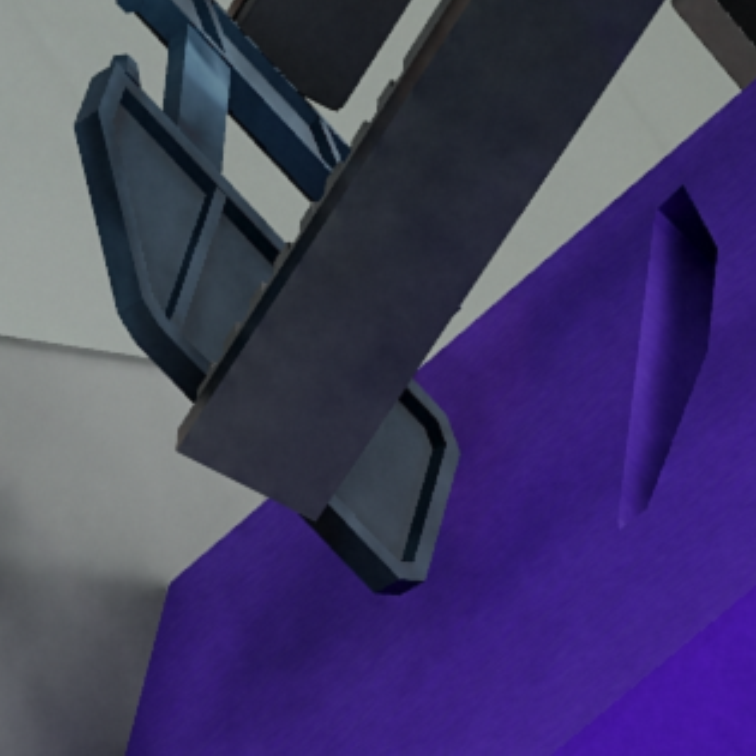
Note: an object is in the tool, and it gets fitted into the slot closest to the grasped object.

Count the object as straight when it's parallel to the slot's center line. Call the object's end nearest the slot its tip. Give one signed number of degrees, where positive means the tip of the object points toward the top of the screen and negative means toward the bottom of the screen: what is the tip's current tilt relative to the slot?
-3
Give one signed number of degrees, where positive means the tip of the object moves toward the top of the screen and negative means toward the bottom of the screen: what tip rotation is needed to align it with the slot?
3
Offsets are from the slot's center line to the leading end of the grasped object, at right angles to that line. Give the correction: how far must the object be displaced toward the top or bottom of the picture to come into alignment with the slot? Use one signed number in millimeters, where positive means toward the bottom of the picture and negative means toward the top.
-18 mm
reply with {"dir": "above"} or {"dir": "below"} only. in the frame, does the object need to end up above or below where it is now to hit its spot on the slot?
{"dir": "above"}
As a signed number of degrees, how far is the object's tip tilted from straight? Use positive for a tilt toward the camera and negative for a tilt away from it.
-7°
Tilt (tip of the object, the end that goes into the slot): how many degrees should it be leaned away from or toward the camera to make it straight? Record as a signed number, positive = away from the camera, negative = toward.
-7°
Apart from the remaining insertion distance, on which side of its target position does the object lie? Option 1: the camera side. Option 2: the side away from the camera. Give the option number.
2
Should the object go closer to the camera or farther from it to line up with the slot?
Closer
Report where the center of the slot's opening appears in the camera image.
[674, 330]
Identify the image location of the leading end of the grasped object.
[433, 399]
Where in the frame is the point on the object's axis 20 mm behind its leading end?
[277, 233]
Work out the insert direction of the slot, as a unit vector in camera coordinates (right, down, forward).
[0.69, 0.68, 0.23]
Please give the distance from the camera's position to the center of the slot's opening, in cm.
55.2 cm
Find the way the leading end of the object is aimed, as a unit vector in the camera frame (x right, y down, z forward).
[0.64, 0.69, 0.34]
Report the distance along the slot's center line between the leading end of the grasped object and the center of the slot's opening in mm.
8 mm
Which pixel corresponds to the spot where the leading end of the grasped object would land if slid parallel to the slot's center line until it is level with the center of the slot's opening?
[495, 460]
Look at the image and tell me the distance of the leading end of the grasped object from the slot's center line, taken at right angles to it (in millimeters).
21 mm
